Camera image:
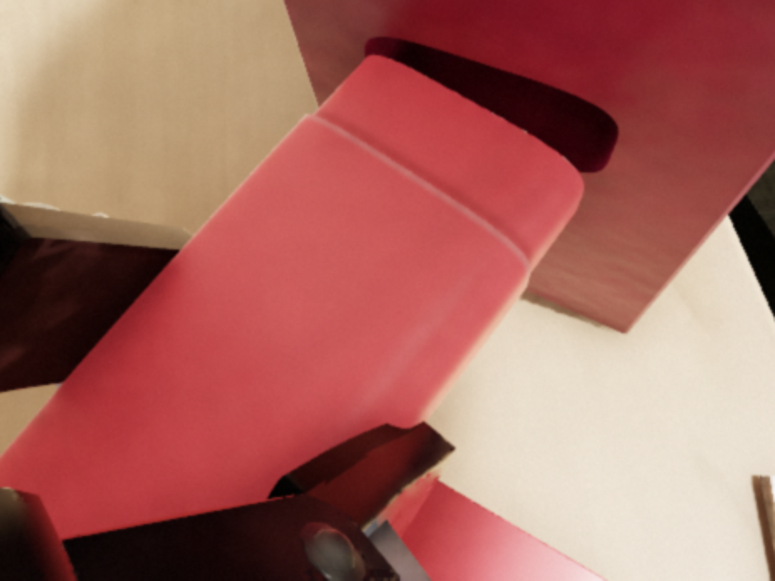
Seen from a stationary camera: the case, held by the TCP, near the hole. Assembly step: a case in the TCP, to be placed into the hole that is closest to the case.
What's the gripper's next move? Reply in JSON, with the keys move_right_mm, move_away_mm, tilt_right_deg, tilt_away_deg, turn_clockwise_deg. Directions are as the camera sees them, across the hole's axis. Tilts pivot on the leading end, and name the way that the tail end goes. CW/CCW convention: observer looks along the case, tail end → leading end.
{"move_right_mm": 0.0, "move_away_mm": 0.1, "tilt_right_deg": 11, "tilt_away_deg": -3, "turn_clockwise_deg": 0}
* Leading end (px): (466, 132)
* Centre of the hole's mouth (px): (481, 105)
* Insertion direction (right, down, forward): [0.48, -0.80, 0.36]
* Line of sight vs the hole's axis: 57.6°
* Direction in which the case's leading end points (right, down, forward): [0.64, -0.72, 0.27]
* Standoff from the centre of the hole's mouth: 0.58 cm
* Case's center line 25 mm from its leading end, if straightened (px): (395, 266)
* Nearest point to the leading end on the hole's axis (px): (466, 133)
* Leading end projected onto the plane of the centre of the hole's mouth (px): (481, 105)
